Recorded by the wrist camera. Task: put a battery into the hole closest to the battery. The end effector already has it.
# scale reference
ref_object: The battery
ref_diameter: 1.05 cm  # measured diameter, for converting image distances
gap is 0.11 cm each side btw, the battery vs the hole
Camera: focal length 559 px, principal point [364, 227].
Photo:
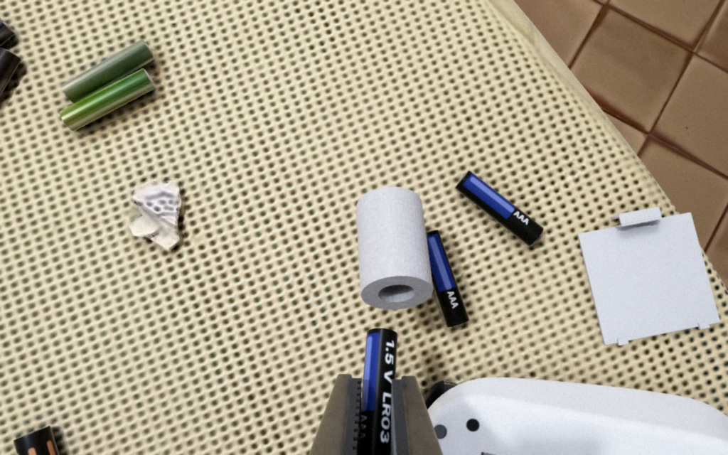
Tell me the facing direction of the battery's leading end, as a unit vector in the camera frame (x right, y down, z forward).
[0.08, -0.86, 0.50]
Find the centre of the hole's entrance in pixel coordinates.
[396, 293]
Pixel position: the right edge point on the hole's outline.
[415, 292]
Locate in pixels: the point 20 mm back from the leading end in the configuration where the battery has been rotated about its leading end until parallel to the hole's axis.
[386, 390]
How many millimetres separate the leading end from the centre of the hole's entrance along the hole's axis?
10.4 mm
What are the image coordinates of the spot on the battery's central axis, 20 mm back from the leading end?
[378, 391]
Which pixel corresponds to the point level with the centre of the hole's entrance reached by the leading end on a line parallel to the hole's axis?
[380, 304]
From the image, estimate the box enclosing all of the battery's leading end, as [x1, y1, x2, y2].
[366, 326, 397, 337]
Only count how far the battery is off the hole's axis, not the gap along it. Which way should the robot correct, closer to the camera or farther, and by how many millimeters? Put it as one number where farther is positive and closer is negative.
-7.2 mm
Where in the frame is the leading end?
[382, 332]
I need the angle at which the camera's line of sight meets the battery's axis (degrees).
71
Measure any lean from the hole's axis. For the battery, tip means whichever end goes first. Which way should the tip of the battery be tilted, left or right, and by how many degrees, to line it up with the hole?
Left, 8 degrees
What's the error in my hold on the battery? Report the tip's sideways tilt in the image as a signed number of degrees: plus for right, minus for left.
8°
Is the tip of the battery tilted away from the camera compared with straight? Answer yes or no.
no
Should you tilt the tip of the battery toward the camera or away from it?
away
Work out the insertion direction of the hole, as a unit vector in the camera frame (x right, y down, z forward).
[-0.05, -0.82, 0.57]
